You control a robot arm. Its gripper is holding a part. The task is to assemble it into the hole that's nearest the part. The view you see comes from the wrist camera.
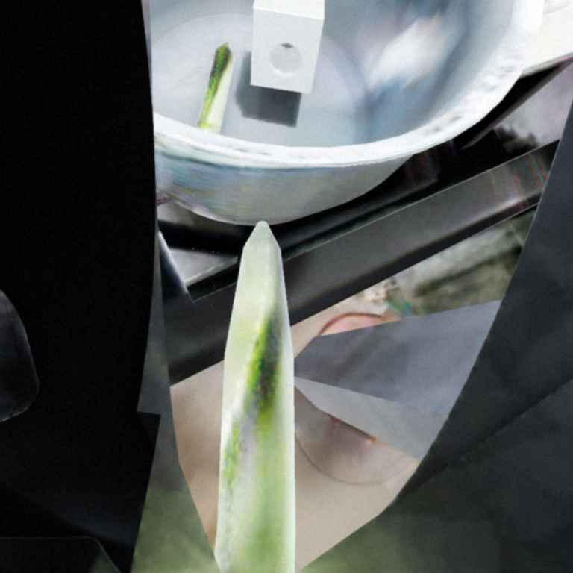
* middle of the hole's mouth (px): (285, 60)
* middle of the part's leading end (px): (262, 224)
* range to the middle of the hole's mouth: 23.5 cm
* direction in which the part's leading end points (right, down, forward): [-0.01, -0.83, 0.55]
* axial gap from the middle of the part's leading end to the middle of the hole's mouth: 120 mm
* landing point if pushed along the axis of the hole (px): (281, 66)

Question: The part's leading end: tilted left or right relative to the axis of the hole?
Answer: left

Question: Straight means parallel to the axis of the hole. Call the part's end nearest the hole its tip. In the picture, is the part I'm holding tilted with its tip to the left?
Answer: Yes

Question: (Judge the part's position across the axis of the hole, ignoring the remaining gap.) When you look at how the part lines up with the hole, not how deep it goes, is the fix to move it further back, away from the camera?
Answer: No

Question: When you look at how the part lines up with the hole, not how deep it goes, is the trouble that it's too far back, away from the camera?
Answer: Yes

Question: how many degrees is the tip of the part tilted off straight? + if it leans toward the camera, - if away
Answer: -2°

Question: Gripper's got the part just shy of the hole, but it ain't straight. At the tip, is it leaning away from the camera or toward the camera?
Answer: Away
